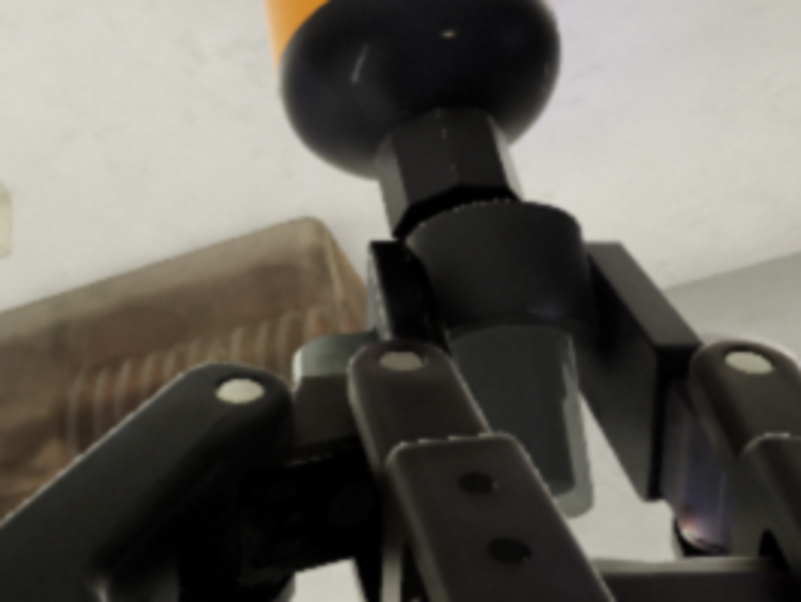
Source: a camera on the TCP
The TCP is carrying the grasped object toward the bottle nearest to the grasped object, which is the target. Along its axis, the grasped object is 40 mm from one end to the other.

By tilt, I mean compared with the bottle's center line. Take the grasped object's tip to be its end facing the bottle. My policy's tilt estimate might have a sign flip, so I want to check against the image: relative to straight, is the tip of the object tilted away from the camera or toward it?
The tip is tilted toward the camera.

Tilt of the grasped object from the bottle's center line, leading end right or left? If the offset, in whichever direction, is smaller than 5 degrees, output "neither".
Right

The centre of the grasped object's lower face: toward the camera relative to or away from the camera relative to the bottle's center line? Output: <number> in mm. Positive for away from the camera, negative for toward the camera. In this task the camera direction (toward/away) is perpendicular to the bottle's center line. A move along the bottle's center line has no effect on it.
1.9

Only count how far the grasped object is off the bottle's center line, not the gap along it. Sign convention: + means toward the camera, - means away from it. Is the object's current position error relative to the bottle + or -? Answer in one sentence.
The error is -.

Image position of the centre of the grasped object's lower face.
x=491, y=238

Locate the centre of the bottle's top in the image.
x=458, y=222

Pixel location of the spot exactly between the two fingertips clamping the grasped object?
x=486, y=299

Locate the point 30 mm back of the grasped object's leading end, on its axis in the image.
x=520, y=437

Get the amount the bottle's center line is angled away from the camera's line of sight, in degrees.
59 degrees

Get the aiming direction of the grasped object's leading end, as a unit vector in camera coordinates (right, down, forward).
[-0.02, -0.87, 0.50]

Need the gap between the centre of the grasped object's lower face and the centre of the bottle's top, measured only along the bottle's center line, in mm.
3.0 mm

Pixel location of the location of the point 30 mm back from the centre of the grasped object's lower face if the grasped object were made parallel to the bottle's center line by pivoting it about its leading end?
x=547, y=427

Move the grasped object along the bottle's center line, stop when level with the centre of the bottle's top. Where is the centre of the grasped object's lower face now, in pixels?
x=486, y=221
